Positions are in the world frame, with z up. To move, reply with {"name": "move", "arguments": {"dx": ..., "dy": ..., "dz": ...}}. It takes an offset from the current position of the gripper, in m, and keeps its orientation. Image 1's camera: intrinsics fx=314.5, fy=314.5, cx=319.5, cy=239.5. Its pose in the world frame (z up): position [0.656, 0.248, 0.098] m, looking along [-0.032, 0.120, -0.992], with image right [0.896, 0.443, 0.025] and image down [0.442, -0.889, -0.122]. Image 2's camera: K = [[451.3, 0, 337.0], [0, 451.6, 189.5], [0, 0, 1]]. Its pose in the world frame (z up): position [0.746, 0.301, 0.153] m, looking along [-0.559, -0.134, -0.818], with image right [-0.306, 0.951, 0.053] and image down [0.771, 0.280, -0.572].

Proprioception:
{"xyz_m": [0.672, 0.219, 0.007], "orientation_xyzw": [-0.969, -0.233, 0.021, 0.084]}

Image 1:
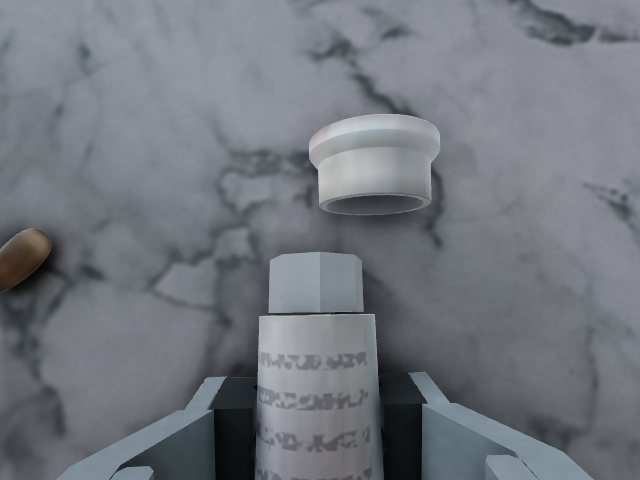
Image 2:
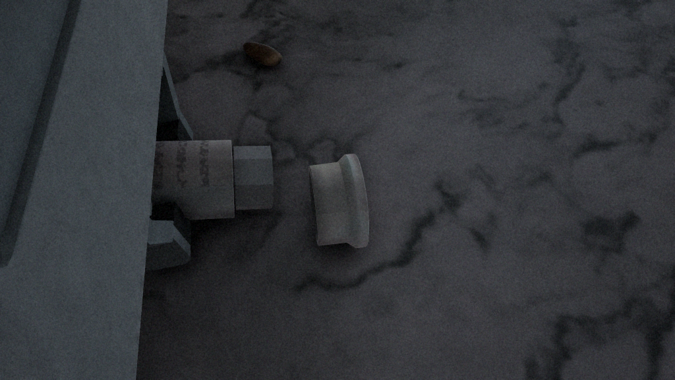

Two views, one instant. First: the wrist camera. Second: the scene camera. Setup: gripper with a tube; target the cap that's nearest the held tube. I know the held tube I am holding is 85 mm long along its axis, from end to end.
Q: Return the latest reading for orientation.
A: [-0.969, -0.233, 0.021, 0.084]
